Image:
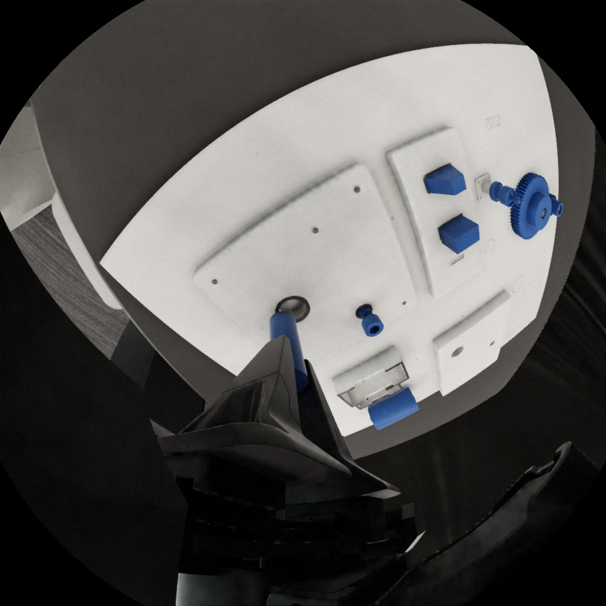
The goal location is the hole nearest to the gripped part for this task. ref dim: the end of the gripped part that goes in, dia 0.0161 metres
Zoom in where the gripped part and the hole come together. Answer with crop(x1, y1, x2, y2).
crop(230, 290, 330, 390)
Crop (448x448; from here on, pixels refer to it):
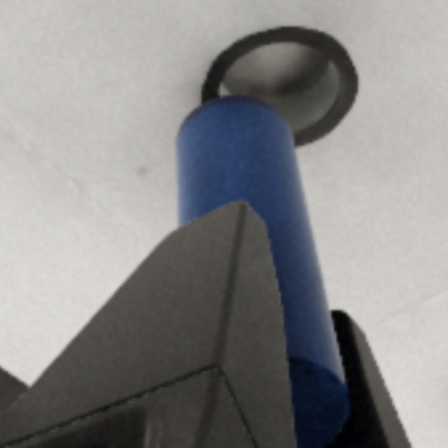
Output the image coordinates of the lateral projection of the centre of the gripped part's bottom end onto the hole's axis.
(286, 121)
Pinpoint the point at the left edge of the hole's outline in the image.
(218, 103)
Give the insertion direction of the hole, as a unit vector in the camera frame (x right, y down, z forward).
[-0.17, -0.60, 0.78]
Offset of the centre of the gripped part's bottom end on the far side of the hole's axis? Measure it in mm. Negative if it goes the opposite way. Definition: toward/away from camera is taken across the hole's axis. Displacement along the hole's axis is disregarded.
2.5
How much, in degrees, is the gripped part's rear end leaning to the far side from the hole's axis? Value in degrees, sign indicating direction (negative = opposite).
-9
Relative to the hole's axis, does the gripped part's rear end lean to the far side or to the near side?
near side
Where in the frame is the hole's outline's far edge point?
(287, 138)
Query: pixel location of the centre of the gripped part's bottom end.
(234, 144)
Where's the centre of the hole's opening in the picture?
(280, 92)
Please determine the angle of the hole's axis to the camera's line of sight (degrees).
40 degrees
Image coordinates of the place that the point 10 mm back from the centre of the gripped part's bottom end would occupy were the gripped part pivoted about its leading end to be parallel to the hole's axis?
(241, 195)
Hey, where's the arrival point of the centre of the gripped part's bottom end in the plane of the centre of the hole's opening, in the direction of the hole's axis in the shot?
(229, 115)
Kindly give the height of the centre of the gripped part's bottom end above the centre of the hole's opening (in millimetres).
6.1 mm
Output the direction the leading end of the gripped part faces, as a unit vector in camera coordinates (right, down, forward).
[-0.14, -0.46, 0.87]
